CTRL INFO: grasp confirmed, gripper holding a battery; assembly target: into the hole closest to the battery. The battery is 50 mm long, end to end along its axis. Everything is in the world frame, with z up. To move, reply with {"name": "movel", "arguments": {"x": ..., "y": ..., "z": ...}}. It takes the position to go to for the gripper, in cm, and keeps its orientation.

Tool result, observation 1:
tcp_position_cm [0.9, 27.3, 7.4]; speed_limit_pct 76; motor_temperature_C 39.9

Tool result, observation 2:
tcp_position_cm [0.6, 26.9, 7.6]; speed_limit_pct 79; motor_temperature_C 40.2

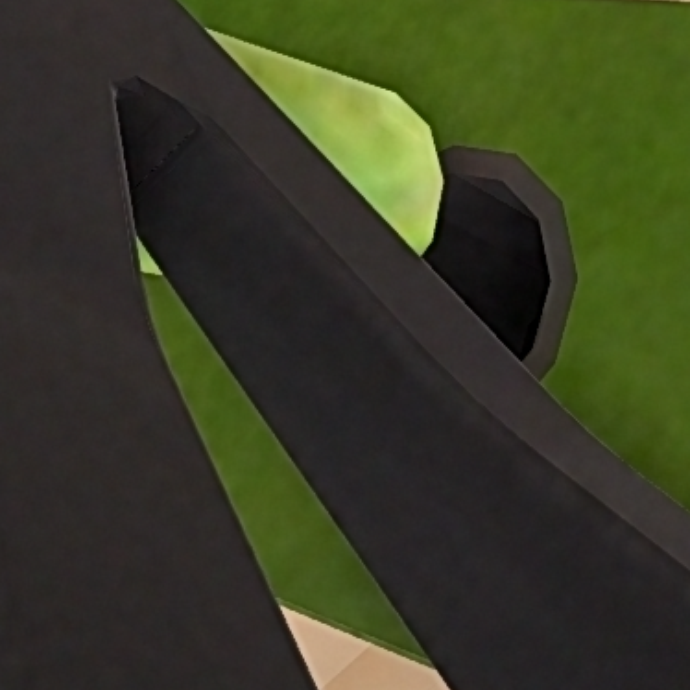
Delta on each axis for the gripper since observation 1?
[-0.3, -0.4, 0.2]
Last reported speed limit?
79%
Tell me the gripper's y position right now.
26.9 cm
